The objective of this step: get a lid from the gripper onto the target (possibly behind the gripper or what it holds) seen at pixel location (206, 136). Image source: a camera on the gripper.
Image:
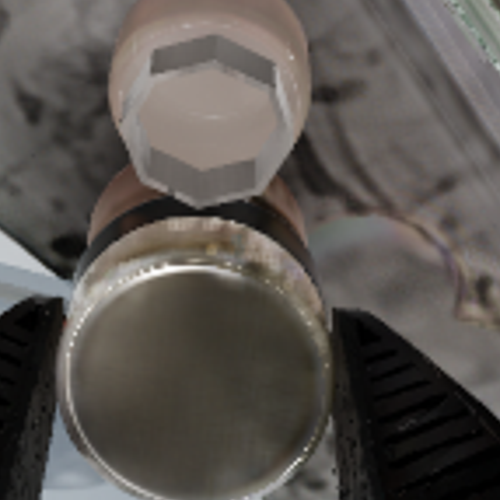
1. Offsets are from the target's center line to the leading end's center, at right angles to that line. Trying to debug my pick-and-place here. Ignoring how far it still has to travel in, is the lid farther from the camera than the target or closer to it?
Farther
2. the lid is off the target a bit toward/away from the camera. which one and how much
away, 2 mm
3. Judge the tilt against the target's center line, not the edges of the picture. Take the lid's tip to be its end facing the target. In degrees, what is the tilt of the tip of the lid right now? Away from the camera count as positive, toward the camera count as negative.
+15°
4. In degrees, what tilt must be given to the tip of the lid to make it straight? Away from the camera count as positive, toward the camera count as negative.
-15°
